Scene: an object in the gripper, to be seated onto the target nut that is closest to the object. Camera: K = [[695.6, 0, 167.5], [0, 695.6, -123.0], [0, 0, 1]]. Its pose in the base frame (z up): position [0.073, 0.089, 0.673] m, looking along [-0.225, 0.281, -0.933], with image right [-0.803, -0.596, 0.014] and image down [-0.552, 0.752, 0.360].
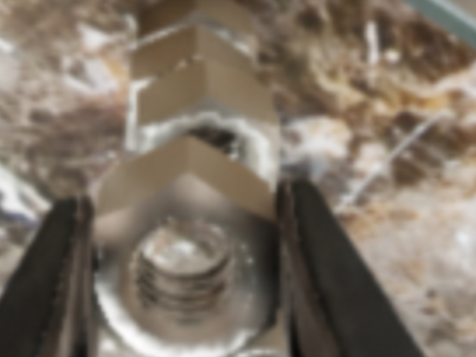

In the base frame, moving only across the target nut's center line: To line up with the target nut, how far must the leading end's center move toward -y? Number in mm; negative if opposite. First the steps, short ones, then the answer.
Move to the right ≈ 4.0 mm, along [-0.76, -0.65, 0.00]
Move further from the camera ≈ 4.4 mm, along [-0.65, 0.76, 0.00]
y: 4.0 × -0.65 + 4.4 × 0.76 = 0.7 mm
So: -0.7

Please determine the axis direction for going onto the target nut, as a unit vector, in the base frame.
[0.00, 0.00, -1.00]

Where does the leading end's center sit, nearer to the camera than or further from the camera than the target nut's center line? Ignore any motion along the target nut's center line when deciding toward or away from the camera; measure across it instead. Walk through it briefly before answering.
Leading end at [184, 221], target nut at [207, 167]
Gap along the axis ≈ 14.5 mm
Pushed straight on, it lands at [181, 147]
Its miss has a component of 21.1 px nearer to the camera
Scale that way ≈ 4.83 px/mm
Offset = 21.1 / 4.83 = 4.4 mm
So: nearer

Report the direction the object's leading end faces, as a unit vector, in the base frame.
[-0.17, 0.19, -0.97]

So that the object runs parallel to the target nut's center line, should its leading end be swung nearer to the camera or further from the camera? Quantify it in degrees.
15 degrees nearer

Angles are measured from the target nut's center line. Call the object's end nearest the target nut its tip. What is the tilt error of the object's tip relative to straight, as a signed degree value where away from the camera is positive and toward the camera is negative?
+15°
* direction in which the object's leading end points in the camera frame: [0.01, -0.11, 0.99]
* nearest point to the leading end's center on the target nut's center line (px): [213, 242]
